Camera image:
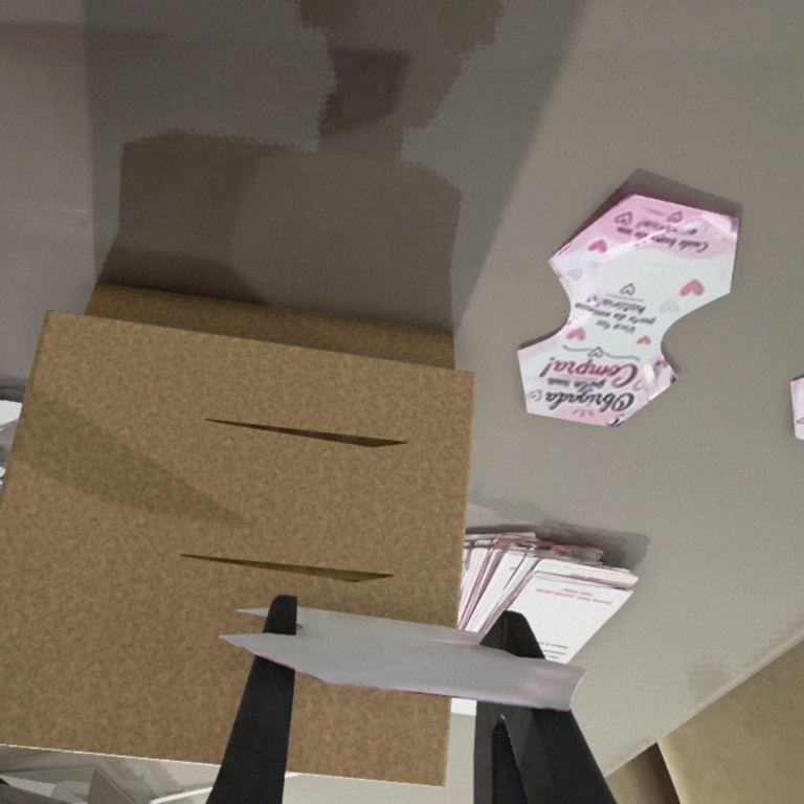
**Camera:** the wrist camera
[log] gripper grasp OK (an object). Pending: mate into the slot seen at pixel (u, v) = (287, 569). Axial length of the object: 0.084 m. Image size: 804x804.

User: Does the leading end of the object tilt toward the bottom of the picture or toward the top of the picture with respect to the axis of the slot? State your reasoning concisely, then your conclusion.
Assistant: Leading end at (367, 616)
50 mm back along its center line: (402, 650)
If it were straight, that would be at (402, 594)
The difference has a component of 56.4 px toward the bottom of the picture
At about 7.0 px/mm, that's 56.4 / 7.0 = 8.1 mm
Its tail end leans asin(8.1 / 50) = 9° that way, so its leading end points toward the top of the picture
Answer: Up

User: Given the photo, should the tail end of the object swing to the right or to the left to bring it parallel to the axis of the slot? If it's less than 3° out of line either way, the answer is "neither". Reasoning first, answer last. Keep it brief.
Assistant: Leading end at (367, 616)
50 mm back along its center line: (402, 650)
If it were straight, that would be at (402, 594)
The difference has a component of 0.1 px to the left
At about 6.73 px/mm, that's 0.1 / 6.73 = 0.0 mm
Its tail end leans asin(0.0 / 50) = 0° that way
Answer: neither

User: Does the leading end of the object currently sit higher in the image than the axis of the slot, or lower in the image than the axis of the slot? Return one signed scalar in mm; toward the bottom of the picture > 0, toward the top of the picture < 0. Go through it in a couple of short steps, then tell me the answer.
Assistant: Leading end at (367, 616), slot at (287, 569)
Gap along the axis ≈ 15.0 mm
Pushed straight in, it lands at (360, 621)
Its miss has a component of 50.3 px toward the bottom of the picture
Scale that way ≈ 4.64 px/mm
Offset = 50.3 / 4.64 = 10.8 mm
Answer: 10.8
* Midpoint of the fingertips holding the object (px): (392, 617)
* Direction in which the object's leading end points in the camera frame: [-0.14, 0.14, 0.98]
